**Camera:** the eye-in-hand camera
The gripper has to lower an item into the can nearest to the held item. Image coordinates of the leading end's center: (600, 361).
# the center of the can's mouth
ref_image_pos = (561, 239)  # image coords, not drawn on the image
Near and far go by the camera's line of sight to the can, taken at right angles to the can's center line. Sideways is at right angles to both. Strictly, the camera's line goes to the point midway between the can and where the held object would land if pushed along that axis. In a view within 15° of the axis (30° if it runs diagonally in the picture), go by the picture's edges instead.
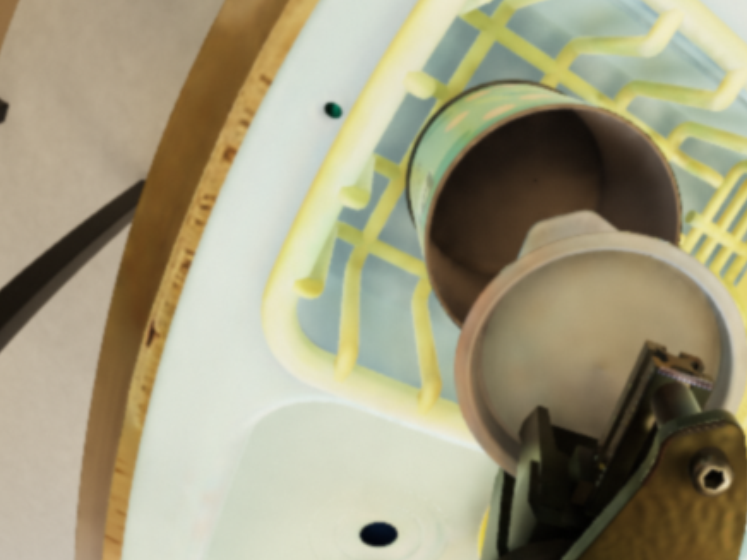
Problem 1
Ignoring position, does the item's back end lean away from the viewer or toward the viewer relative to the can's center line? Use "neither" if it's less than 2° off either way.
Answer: Toward
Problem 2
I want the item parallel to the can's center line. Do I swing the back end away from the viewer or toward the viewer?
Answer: Away
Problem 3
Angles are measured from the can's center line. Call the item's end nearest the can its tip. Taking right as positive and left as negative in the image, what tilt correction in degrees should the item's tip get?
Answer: -8.8°
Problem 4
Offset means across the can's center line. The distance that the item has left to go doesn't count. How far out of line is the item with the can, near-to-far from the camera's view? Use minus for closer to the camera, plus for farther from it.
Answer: +24.2 mm
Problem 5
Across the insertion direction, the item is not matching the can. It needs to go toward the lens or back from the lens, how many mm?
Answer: Toward the lens, 24.2 mm.
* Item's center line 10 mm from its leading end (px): (604, 380)
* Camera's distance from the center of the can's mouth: 13.6 cm
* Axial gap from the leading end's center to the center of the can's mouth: 1.42 cm
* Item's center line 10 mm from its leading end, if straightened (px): (617, 384)
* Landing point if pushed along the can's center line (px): (580, 333)
